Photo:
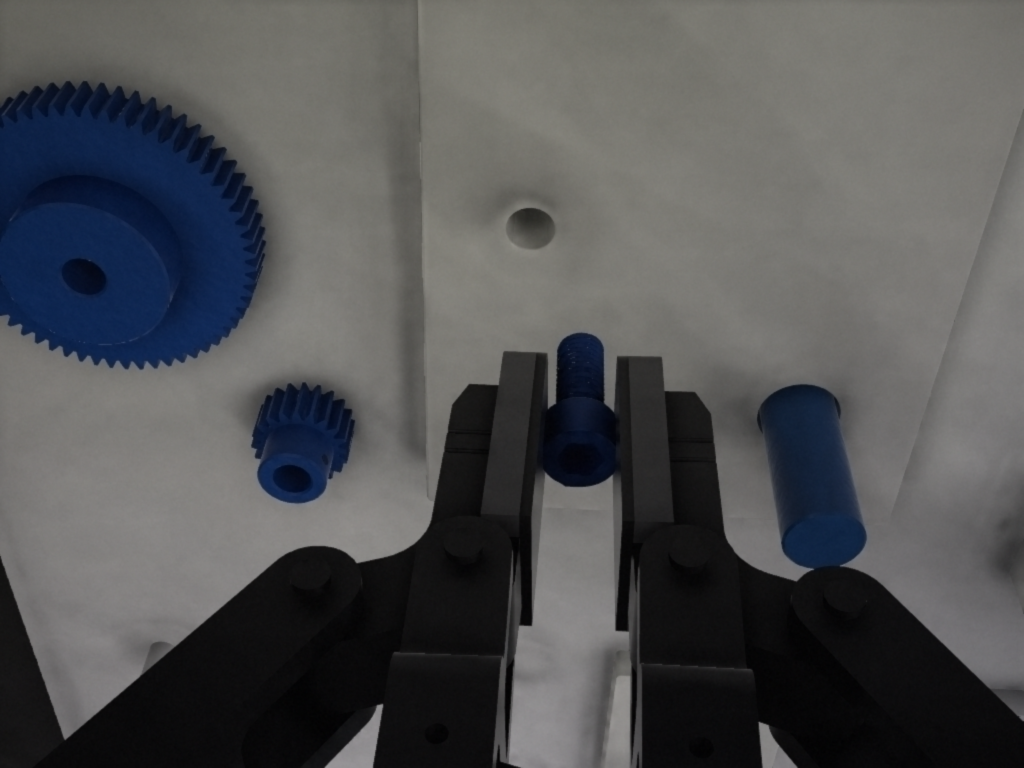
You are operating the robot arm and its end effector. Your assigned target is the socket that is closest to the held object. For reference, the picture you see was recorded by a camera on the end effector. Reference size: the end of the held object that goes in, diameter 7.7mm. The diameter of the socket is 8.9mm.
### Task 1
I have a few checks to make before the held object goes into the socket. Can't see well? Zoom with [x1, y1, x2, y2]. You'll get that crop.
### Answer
[460, 160, 830, 530]
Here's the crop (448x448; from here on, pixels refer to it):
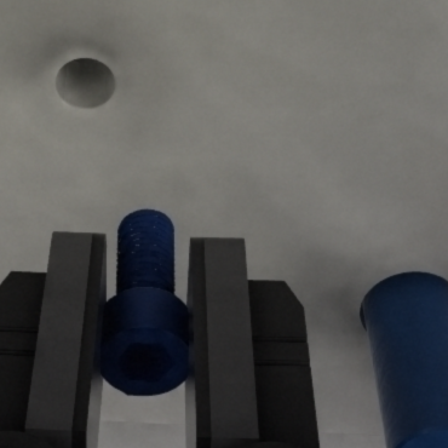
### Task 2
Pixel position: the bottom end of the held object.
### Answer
(145, 229)
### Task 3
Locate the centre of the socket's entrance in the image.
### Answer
(85, 84)
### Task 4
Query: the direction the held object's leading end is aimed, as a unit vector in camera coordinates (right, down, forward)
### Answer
[0.05, -0.65, 0.76]
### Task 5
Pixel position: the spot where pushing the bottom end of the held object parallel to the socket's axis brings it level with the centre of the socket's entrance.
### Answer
(146, 98)
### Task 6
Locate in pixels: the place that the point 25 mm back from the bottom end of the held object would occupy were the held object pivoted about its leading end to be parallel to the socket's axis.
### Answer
(145, 353)
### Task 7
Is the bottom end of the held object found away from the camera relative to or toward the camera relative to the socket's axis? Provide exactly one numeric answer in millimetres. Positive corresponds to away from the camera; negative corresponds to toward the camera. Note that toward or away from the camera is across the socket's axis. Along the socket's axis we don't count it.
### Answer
2.2
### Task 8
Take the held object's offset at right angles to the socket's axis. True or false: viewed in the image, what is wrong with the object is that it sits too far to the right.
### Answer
True
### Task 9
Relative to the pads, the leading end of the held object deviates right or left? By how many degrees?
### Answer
left, 1°
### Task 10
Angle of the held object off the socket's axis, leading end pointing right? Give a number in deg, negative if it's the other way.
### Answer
0
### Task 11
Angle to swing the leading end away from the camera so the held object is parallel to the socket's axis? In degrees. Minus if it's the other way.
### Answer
1
